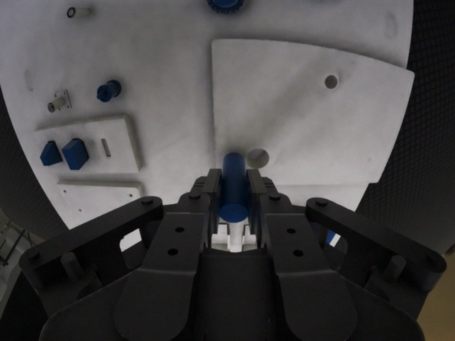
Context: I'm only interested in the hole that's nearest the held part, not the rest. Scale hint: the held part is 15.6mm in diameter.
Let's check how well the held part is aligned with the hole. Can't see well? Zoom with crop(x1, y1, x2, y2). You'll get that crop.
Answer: crop(180, 100, 310, 230)
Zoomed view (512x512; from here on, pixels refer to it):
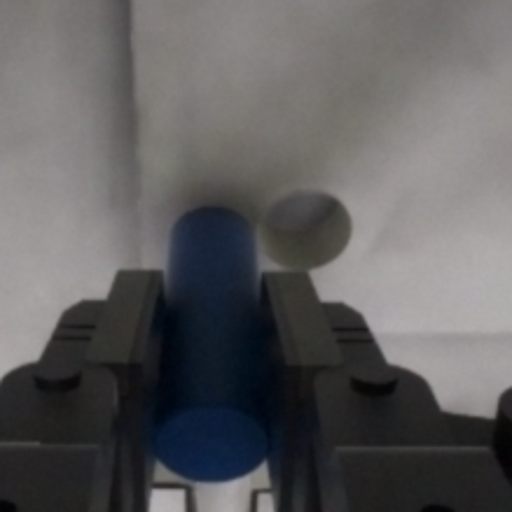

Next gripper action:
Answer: Move the held part 16.7 mm to the right and 2.3 mm further from the camera. Then slide it straight in.
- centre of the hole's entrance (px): [304, 231]
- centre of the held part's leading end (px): [212, 242]
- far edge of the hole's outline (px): [307, 269]
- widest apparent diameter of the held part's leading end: 88 px
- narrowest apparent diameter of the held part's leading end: 73 px
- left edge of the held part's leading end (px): [168, 247]
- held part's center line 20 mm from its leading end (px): [212, 311]
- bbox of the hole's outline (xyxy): [257, 191, 351, 269]
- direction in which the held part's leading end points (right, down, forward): [0.03, -0.58, 0.82]
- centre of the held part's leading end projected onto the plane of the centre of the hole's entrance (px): [212, 230]
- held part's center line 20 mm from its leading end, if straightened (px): [213, 313]
